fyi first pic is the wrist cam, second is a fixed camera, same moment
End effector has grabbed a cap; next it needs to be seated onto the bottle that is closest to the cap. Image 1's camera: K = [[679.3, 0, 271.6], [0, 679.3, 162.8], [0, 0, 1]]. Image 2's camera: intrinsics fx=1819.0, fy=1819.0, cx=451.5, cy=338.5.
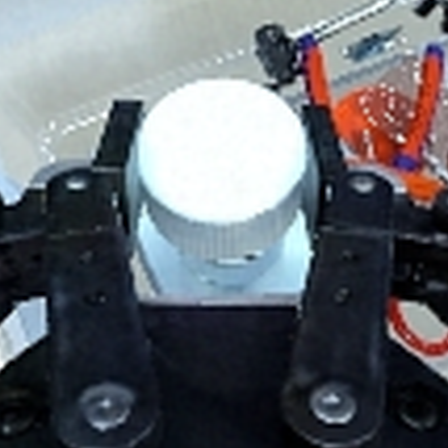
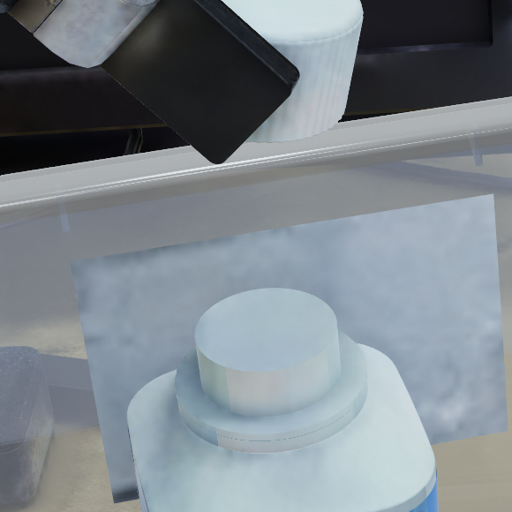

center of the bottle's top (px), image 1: [232, 221]
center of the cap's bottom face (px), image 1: [223, 187]
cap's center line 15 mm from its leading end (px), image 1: [222, 157]
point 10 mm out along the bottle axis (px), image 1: [234, 214]
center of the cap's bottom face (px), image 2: [235, 87]
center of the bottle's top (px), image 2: [265, 328]
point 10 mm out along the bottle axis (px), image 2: [261, 286]
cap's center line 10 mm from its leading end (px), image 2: [244, 38]
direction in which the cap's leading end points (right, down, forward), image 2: [-0.22, 0.81, 0.55]
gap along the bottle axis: 0.0503 m
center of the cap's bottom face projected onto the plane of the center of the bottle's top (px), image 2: [261, 311]
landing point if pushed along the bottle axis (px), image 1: [215, 228]
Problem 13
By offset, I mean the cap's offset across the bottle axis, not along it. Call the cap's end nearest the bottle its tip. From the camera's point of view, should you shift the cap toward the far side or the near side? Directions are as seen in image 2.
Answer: The near side
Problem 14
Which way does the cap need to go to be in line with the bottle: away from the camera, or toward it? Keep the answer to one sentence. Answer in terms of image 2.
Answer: It needs to go toward the camera.
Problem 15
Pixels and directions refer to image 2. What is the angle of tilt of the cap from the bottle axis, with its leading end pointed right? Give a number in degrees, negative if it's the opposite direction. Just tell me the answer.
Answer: -15
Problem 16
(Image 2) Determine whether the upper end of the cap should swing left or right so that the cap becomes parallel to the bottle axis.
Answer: left
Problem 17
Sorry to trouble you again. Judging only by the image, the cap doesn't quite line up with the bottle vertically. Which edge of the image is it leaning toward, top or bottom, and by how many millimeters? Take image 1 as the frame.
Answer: Bottom, 2.5 mm
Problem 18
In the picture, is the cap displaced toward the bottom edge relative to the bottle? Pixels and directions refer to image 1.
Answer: Yes
